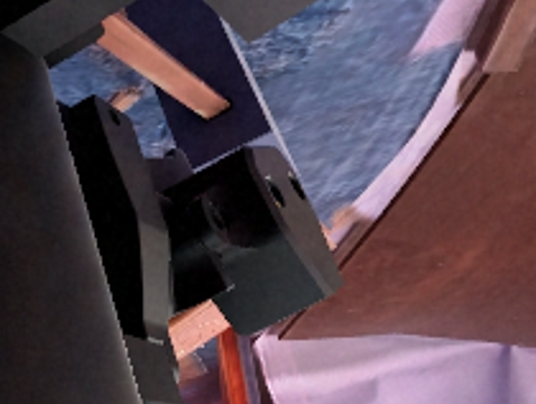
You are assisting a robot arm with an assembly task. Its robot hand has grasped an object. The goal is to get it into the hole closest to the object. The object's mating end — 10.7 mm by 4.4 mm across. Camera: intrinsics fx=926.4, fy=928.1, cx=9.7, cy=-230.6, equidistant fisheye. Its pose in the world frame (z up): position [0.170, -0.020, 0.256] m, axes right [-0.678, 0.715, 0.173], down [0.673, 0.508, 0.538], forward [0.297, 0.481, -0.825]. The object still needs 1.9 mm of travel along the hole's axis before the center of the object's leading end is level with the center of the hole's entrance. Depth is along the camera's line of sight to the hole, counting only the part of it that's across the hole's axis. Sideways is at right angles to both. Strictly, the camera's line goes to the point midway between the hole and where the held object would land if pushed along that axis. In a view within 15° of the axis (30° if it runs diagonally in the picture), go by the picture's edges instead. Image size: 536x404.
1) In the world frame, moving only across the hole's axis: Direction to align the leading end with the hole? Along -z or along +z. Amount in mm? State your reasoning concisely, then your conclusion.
Move right ≈ -0.2 mm, along [-0.93, 0.32, -0.17]
Move to the far side ≈ 2.3 mm, along [0.16, -0.05, -0.99]
z: -0.2 × -0.17 + 2.3 × -0.99 = -2.2 mm
So: 2.2 mm -z
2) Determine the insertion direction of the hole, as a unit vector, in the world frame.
[0.33, 0.94, 0.00]
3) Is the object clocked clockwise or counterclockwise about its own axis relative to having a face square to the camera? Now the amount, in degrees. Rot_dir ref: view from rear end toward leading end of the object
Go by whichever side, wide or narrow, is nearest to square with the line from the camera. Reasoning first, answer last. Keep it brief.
Across its leading end, its midline runs from (207, 118) to (230, 104)
Square to the camera, that would run from (210, 122) to (227, 100)
So it's rolled about 24° clockwise
So: 24 degrees clockwise
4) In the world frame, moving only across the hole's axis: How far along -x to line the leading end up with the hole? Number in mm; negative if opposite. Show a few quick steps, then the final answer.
Move right ≈ -0.2 mm, along [-0.93, 0.32, -0.17]
Move to the far side ≈ 2.3 mm, along [0.16, -0.05, -0.99]
x: -0.2 × -0.93 + 2.3 × 0.16 = 0.6 mm
So: -0.6
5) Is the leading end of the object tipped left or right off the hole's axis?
Right
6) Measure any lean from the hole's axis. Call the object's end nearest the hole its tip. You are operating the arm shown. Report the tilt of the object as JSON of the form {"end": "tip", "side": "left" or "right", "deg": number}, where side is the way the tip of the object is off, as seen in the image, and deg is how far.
{"end": "tip", "side": "right", "deg": 9}
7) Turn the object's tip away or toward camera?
toward
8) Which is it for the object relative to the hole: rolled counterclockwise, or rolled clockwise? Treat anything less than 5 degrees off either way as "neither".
neither
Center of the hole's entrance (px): (216, 109)
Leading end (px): (218, 111)
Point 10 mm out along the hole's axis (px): (209, 98)
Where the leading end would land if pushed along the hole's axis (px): (220, 113)
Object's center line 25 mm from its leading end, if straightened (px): (198, 81)
